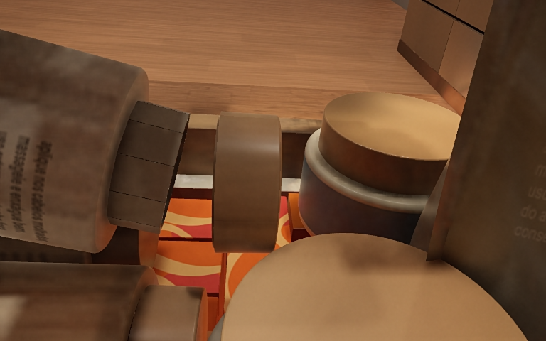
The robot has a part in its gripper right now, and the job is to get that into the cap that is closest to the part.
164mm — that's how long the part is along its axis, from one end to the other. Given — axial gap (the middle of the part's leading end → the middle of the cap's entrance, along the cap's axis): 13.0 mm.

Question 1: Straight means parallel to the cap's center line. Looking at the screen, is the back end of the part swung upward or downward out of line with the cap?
upward
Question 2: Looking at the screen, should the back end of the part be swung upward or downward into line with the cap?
downward
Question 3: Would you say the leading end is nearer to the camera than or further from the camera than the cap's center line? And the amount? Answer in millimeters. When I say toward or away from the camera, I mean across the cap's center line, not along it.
Can't tell exactly from this view: somewhere between 19 mm nearer and 6 mm further. A closer look or another angle would help.
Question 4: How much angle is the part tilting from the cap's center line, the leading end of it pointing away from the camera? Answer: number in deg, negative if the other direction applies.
7
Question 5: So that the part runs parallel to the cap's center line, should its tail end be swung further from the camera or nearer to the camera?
Further
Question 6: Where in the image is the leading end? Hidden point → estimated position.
(175, 172)
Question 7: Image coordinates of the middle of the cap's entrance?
(216, 181)
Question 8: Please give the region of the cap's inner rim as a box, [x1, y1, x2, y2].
[211, 117, 220, 245]
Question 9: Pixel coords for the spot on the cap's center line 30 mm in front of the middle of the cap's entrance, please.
(122, 177)
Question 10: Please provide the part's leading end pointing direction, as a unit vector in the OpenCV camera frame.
[0.96, 0.23, 0.19]
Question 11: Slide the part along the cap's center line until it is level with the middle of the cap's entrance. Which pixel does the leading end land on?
(216, 174)
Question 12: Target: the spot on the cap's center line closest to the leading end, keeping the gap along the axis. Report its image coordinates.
(176, 179)
